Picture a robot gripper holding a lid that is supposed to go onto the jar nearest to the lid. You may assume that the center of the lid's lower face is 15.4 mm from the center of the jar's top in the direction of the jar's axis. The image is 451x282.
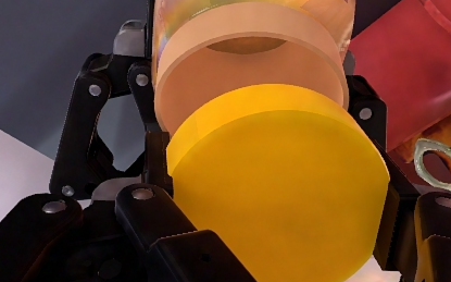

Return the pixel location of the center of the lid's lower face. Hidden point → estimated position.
(264, 183)

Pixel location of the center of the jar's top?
(249, 109)

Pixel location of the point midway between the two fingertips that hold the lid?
(254, 159)

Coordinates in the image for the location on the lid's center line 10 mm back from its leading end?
(271, 203)

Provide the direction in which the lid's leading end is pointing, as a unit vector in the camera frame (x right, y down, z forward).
[-0.01, -0.39, 0.92]

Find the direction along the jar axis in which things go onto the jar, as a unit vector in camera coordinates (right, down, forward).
[0.07, -0.69, 0.72]

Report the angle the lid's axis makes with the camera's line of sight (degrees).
33°

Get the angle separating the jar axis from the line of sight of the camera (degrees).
45°

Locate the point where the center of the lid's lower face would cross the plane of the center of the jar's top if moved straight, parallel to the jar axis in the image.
(261, 141)

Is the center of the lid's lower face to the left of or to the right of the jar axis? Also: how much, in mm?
right, 2.8 mm

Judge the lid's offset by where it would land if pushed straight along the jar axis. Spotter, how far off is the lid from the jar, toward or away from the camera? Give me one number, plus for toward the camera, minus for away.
-13.8 mm

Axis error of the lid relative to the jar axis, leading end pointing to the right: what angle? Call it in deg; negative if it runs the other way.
-8

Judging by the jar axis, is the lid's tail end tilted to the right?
yes

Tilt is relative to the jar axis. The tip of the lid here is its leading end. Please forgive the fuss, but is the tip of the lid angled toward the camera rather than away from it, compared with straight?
No

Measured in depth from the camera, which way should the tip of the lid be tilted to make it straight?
Toward the camera
